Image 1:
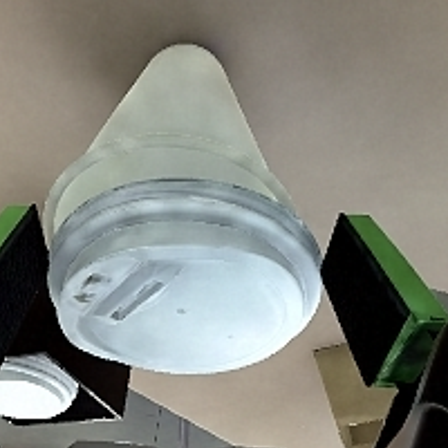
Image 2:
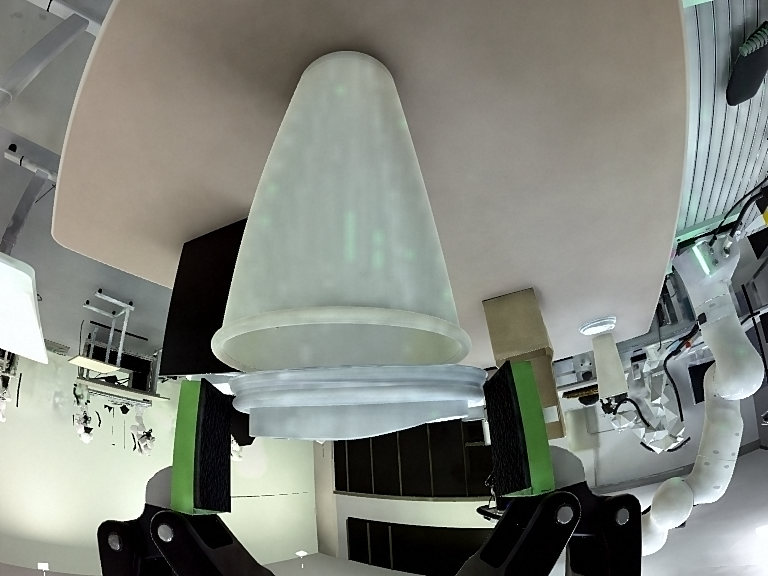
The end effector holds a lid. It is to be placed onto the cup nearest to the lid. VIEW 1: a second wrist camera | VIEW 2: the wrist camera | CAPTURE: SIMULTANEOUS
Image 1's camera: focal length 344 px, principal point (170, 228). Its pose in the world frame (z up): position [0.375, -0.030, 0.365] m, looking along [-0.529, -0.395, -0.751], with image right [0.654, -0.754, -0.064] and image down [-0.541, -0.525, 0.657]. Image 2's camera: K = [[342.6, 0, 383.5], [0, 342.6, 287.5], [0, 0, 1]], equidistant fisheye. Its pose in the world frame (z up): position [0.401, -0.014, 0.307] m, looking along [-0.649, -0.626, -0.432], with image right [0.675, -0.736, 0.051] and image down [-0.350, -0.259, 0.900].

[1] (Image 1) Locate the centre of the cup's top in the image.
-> (169, 254)
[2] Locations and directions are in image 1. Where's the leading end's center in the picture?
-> (182, 286)
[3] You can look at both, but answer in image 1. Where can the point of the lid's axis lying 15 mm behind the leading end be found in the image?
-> (181, 324)
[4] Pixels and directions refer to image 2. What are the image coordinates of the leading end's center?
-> (358, 389)
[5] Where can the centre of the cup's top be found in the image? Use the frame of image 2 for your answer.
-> (342, 364)
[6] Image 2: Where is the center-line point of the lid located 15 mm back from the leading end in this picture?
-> (360, 429)
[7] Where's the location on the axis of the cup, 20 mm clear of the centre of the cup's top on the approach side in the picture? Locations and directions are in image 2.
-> (343, 421)
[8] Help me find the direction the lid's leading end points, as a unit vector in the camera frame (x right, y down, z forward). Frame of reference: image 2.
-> [-0.06, -0.91, 0.41]
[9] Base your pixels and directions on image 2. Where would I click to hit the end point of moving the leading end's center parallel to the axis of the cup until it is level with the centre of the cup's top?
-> (357, 368)
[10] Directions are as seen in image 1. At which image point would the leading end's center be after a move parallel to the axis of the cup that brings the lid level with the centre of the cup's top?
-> (183, 270)
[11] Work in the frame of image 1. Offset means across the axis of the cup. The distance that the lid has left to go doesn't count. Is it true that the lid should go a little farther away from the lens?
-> No
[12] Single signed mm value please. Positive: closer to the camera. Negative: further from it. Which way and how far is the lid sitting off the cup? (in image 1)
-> -7.8
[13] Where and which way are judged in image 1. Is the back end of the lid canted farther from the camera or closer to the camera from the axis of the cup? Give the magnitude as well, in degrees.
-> Farther, 1 degree
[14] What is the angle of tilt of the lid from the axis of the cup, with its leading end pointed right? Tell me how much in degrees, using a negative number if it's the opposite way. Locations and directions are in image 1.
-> -1
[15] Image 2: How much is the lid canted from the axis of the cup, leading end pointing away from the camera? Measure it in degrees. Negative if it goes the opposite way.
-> -1
